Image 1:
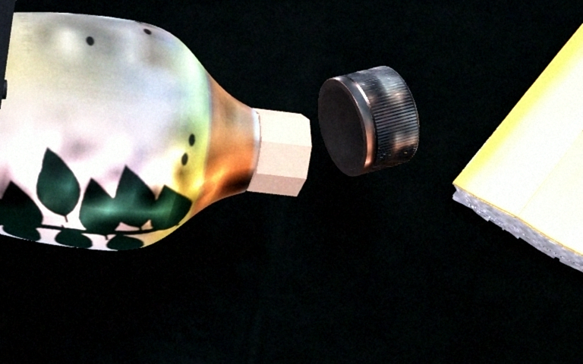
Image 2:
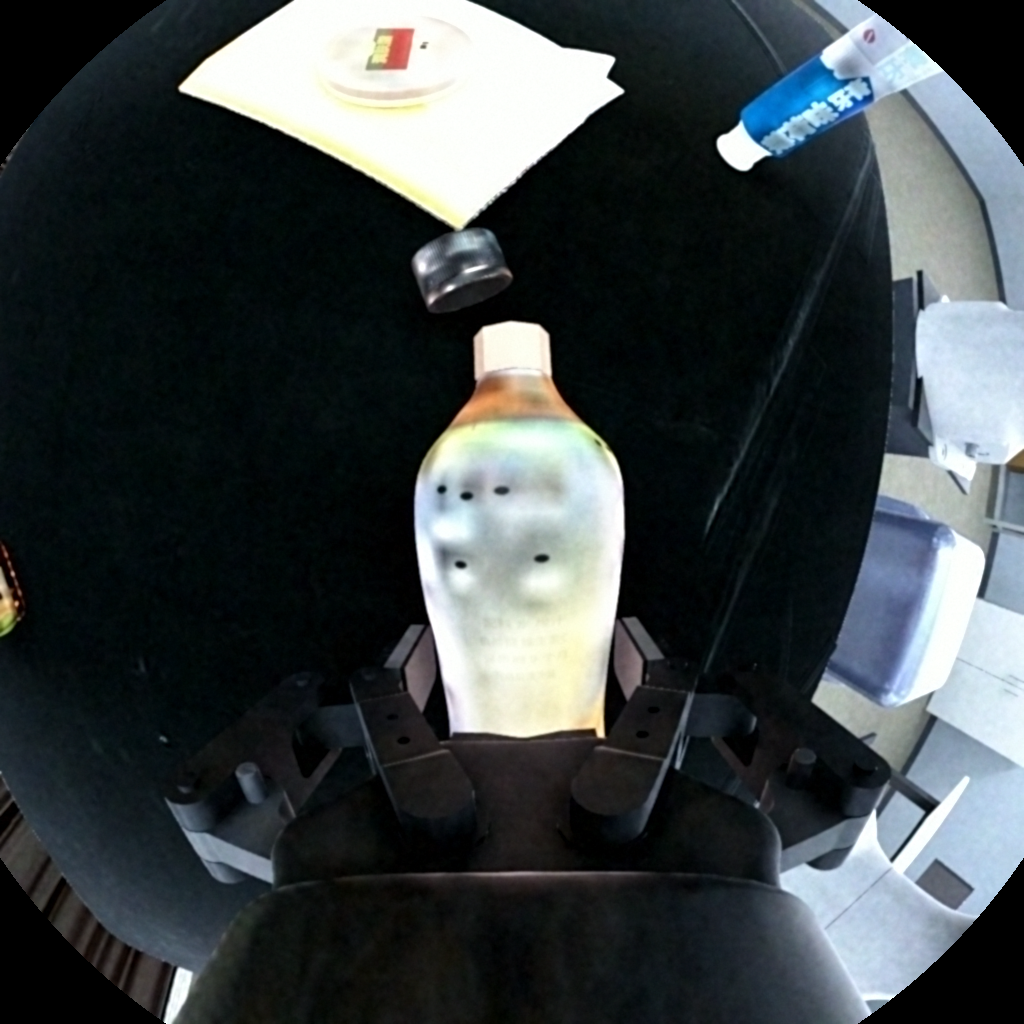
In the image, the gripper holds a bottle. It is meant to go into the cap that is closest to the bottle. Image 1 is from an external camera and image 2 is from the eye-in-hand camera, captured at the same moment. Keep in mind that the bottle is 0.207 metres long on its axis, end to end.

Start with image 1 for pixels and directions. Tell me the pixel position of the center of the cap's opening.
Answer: [342, 127]
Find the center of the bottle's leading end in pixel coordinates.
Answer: [299, 155]
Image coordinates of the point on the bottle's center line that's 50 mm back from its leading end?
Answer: [135, 137]
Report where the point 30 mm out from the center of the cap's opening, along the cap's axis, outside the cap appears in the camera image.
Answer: [254, 150]
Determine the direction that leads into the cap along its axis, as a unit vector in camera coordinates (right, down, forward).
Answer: [0.88, -0.24, 0.40]
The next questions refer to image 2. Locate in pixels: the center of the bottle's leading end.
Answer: [511, 335]
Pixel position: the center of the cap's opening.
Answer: [470, 294]
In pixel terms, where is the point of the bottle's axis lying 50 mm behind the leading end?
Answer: [517, 480]
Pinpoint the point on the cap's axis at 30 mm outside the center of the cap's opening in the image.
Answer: [500, 372]
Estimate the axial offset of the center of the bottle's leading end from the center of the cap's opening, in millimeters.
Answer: 19 mm
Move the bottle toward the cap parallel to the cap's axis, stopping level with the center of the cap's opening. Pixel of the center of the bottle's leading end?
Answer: [491, 286]
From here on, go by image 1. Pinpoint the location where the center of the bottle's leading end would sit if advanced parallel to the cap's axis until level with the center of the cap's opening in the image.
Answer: [355, 140]
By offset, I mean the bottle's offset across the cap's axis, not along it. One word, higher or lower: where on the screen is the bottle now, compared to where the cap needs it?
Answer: lower
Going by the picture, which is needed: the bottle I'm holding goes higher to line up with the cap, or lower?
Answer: higher
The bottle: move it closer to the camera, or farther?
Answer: Farther
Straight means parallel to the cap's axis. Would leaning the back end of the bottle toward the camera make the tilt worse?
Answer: No
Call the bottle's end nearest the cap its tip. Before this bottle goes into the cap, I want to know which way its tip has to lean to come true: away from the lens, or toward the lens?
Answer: Away from the lens
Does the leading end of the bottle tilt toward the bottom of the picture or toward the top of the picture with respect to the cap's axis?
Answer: Down
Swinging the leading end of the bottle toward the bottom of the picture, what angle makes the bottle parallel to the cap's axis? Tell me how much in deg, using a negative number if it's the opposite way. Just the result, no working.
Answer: -20
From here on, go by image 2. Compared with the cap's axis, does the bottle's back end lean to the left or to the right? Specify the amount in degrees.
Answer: Left, 17°
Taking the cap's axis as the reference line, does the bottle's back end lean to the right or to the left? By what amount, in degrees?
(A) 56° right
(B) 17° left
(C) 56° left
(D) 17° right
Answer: B
